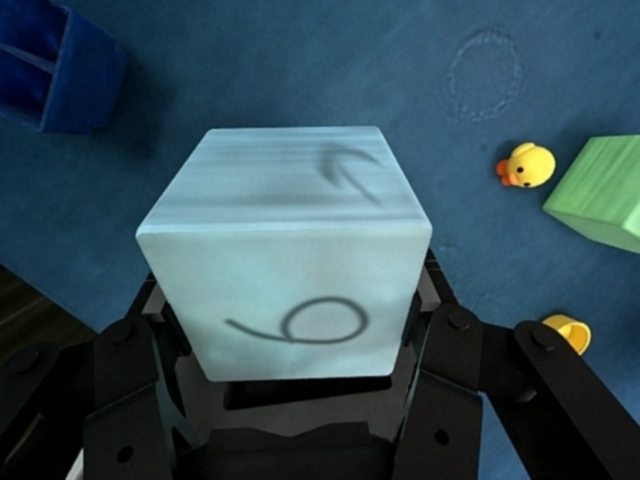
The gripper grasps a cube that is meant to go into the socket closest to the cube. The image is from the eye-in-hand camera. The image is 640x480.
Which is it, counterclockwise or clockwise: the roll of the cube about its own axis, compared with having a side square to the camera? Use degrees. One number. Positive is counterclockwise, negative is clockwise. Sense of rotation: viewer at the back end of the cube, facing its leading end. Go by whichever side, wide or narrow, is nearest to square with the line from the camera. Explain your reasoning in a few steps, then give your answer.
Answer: Across its leading end, its midline runs from (227, 307) to (374, 303)
Square to the camera, that would run from (226, 309) to (373, 301)
So it's rolled about 2° clockwise
=> -2

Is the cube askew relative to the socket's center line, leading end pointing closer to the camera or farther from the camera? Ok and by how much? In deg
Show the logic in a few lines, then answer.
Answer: If it were straight, the cube would be seen about 28° from end-on
It's seen about 39° from end-on
Its back end leans 39 - 28 = 11° farther from the camera, so its leading end points closer to the camera
=> closer, 11°

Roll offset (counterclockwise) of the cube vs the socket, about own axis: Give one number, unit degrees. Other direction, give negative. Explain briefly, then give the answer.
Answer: Across its leading end, its midline runs from (227, 307) to (374, 303)
Matched to the socket, that would run from (226, 312) to (372, 298)
So it's rolled about 5° clockwise
=> -5

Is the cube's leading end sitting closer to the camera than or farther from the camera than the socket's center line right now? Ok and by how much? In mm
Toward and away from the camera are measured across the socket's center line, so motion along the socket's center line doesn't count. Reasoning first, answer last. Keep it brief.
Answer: Leading end at (301, 305), socket at (302, 318)
Gap along the axis ≈ 13.2 mm
Pushed straight in, it lands at (301, 318)
Its miss has a component of 0.9 px farther from the camera
Scale that way ≈ 1.86 px/mm
Offset = 0.9 / 1.86 = 0.5 mm
=> farther, 0.5 mm

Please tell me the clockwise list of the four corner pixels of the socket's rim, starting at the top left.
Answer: (232, 265), (358, 254), (393, 388), (222, 411)

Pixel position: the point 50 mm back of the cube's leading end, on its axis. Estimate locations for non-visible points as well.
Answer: (297, 216)

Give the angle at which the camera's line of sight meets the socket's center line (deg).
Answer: 25°

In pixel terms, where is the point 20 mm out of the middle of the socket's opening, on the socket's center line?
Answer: (302, 299)

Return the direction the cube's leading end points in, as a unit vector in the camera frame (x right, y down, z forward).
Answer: [-0.01, 0.78, 0.63]
